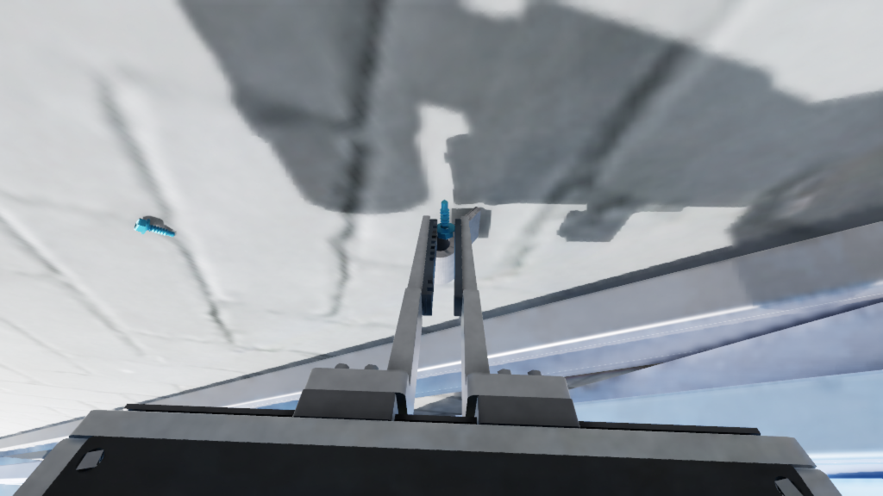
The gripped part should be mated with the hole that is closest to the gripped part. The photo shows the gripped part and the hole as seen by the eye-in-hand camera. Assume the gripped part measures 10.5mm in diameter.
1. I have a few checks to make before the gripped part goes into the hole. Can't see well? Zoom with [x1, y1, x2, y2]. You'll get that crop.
[390, 170, 490, 270]
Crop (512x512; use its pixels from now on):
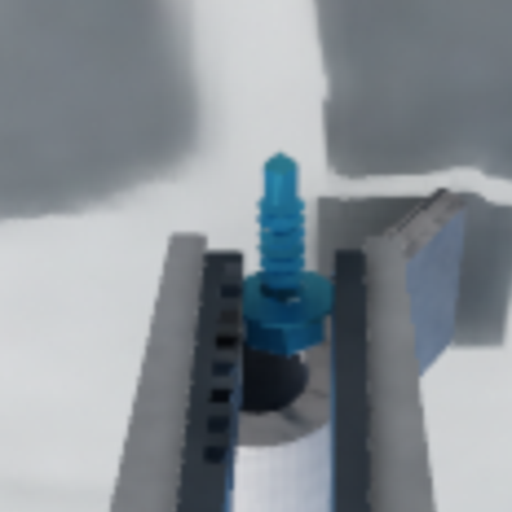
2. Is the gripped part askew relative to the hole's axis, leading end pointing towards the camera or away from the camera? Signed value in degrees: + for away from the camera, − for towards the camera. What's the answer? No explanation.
-17
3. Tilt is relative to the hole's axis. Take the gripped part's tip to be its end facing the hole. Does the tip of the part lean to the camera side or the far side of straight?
It leans to the camera side, by 17°.
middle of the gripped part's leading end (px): (283, 335)
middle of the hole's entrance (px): (255, 371)
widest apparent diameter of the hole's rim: 108 px
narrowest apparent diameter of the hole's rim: 83 px
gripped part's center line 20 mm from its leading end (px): (280, 158)
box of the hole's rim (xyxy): [201, 330, 309, 413]
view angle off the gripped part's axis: 57°
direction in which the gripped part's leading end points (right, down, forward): [0.02, 0.81, 0.58]
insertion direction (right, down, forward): [0.02, 0.61, 0.79]
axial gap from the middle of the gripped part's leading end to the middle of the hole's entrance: 6 mm
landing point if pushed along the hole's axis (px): (284, 374)
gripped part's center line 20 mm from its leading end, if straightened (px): (282, 195)
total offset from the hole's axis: 3 mm
